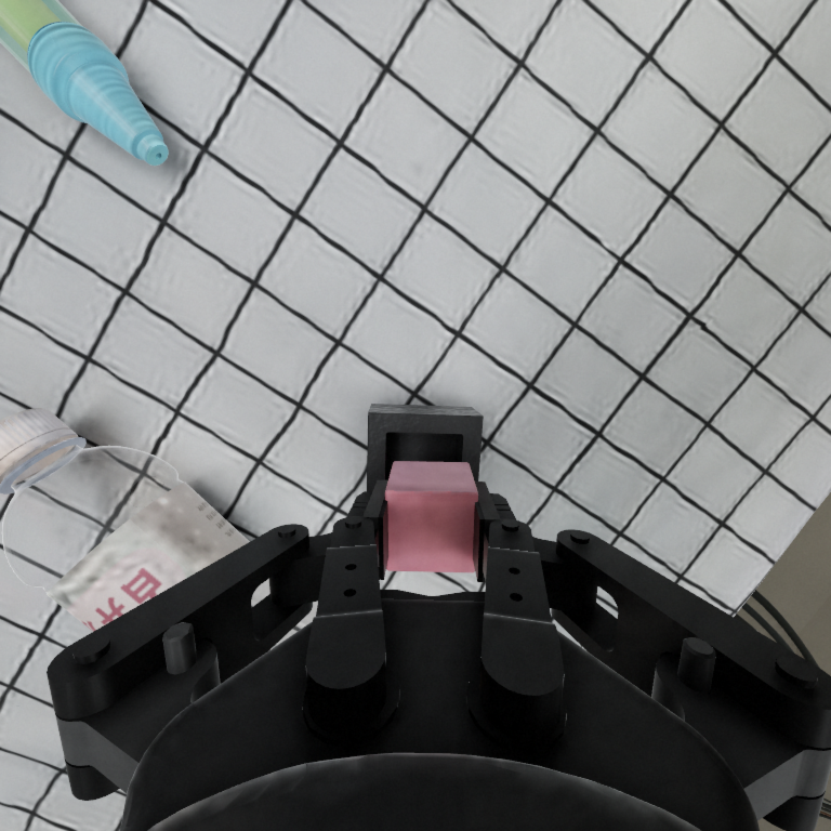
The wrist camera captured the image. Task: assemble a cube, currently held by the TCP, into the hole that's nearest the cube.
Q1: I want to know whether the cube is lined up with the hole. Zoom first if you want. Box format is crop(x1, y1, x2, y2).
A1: crop(310, 370, 500, 560)
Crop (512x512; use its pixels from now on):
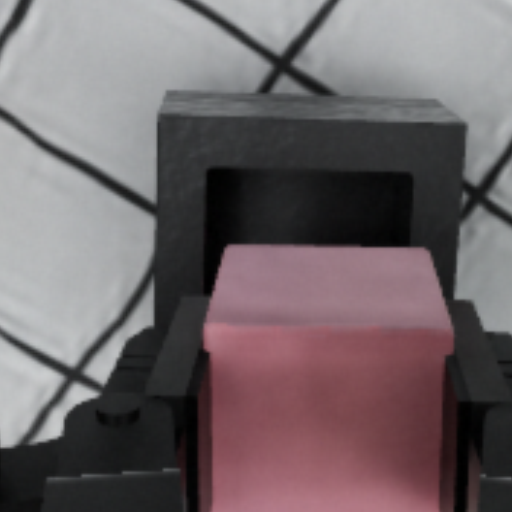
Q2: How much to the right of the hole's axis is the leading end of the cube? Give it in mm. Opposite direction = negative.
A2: 0.4
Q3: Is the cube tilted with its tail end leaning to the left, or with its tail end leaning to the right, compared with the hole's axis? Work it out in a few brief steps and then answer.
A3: Leading end at (325, 337)
30 mm back along its center line: (326, 429)
If it were straight, that would be at (346, 422)
The difference has a component of 21.3 px to the left
At about 7.4 px/mm, that's 21.3 / 7.4 = 2.9 mm
Its tail end leans asin(2.9 / 30) = 6° that way, so its leading end points to the right
=> left
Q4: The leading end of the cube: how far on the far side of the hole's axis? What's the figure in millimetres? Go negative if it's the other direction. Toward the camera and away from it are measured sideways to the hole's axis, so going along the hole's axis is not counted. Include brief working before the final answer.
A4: Leading end at (325, 337), hole at (306, 267)
Gap along the axis ≈ 12.3 mm
Pushed straight in, it lands at (318, 310)
Its miss has a component of 44.5 px further from the camera
Scale that way ≈ 5.45 px/mm
Offset = 44.5 / 5.45 = 8.2 mm
=> 8.2
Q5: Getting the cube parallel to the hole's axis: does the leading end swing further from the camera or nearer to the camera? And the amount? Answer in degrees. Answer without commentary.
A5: 1 degree further
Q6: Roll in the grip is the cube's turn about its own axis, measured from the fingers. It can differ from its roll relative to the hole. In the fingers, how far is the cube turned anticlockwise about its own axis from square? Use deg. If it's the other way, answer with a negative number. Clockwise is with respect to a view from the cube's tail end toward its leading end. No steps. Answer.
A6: 0
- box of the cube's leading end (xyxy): [224, 242, 429, 428]
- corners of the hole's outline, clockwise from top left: (205, 166), (414, 172), (401, 363), (199, 360)
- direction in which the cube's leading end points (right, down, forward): [0.03, -0.21, 0.98]
